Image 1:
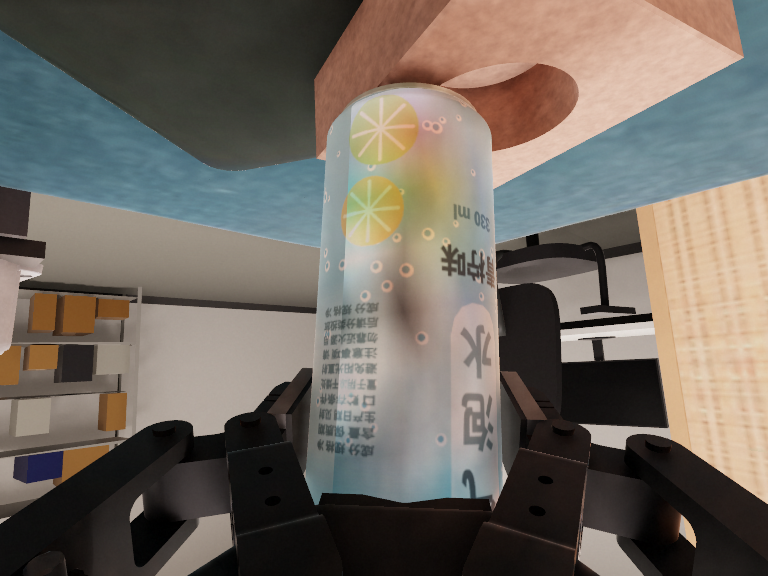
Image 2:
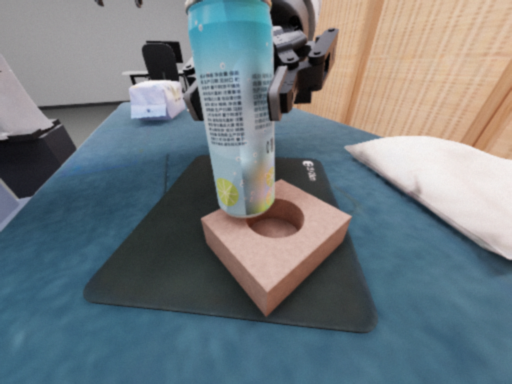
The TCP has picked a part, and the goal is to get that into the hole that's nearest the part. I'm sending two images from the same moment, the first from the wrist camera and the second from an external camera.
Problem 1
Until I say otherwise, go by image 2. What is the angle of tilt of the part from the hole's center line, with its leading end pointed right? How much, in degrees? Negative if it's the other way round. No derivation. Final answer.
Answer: 3
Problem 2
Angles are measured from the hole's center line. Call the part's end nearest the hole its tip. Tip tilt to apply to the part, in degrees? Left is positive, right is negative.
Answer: +3°
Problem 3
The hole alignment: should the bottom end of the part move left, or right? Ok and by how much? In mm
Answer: right, 27.3 mm
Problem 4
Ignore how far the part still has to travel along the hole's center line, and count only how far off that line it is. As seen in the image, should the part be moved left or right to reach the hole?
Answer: Right
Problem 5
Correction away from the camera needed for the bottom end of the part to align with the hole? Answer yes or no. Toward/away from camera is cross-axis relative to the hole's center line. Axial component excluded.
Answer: no
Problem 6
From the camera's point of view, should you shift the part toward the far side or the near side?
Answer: The near side
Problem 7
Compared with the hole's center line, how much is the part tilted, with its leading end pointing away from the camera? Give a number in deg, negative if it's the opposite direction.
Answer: -5
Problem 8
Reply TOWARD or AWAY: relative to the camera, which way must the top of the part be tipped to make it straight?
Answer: TOWARD
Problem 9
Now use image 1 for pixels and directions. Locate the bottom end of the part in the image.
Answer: (408, 127)
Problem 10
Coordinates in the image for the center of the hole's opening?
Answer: (491, 115)
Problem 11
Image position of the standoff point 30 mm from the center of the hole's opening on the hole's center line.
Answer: (499, 196)
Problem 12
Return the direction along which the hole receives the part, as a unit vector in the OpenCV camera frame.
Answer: [-0.05, -0.98, 0.17]
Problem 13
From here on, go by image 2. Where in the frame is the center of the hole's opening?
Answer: (274, 215)
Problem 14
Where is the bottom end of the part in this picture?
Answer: (247, 204)
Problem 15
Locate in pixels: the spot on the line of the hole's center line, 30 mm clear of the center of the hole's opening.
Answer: (276, 190)
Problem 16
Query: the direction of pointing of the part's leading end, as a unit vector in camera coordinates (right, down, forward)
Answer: [0.06, 0.87, 0.49]
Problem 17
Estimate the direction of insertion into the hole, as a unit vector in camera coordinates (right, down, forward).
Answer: [0.01, 0.82, 0.57]
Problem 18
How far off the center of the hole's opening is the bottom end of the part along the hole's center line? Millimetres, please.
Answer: 4.4 mm
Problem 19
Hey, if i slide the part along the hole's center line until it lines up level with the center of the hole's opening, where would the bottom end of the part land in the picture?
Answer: (247, 207)
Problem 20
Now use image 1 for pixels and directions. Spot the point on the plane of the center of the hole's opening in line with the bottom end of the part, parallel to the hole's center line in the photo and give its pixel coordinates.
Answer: (407, 116)
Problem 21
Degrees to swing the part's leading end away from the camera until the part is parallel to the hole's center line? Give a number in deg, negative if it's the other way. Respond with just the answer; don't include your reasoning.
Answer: -4
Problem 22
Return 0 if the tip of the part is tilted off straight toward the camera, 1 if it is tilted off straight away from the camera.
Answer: 1
